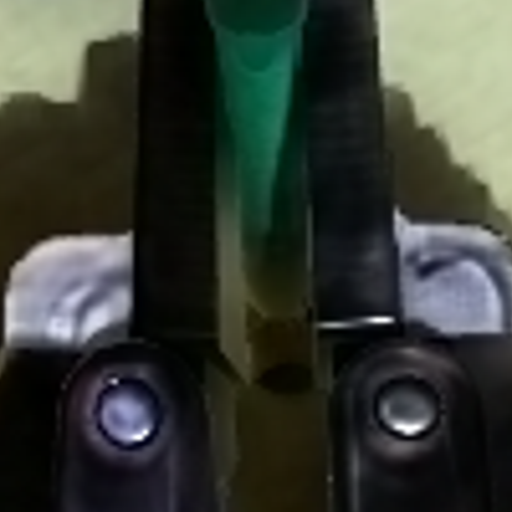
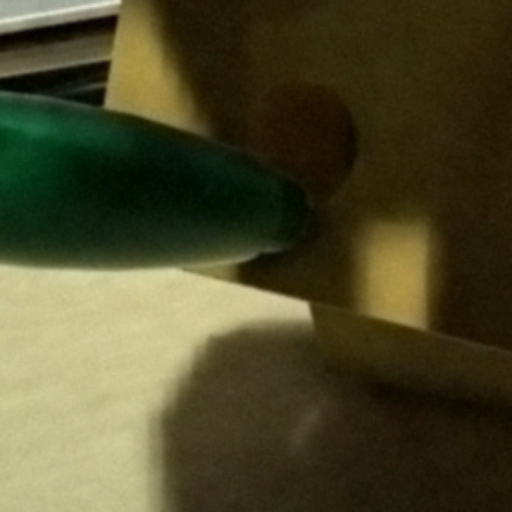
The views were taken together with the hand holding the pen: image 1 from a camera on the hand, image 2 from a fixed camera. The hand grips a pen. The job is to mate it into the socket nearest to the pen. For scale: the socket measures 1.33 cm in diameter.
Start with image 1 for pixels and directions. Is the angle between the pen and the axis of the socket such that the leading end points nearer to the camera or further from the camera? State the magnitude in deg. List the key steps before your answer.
If it were straight, the pen would be seen about 23° from end-on
It's seen about 19° from end-on
Its tail end leans 23 - 19 = 4° nearer to the camera, so its leading end points further from the camera
=> Further, 4°

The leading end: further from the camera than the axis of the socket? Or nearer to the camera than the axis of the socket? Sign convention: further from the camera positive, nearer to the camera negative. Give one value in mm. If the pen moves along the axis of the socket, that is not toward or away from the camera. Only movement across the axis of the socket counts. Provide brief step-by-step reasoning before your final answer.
Image 1: leading end at [284, 305], socket at [289, 355]
Image 2: leading end at [280, 211], socket at [300, 142]
Let g be the gap along the axis, d the offset away from image 1's camera, and s the offset to the right in image 1
s ≈ -0.5 mm
In image 1 it looks 7.9 mm out along the axis: 0.36 g + 0.93 d = 7.9
In image 2 it looks 1.6 mm out along the axis: 0.52 g - 0.01 d + 0.85 s = 1.6
Solving: g = 4.0 mm, d = 6.9 mm
=> +6.9

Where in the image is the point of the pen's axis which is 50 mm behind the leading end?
[271, 166]

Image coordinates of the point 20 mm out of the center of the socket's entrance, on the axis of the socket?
[287, 305]

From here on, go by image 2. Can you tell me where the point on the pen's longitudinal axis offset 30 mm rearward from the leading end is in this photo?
[95, 189]

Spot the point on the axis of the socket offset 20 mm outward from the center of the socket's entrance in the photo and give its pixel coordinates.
[187, 135]

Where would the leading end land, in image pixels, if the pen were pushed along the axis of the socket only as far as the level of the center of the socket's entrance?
[300, 211]

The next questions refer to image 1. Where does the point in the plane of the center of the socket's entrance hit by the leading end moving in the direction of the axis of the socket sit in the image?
[284, 314]

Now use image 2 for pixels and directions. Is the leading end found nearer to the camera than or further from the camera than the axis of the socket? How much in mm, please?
Nearer, 0.2 mm

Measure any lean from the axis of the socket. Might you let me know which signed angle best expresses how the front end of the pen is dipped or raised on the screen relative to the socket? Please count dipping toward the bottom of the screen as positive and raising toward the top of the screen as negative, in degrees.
+4°

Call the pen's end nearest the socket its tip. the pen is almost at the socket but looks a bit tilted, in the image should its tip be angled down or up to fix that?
its tip should be angled up.
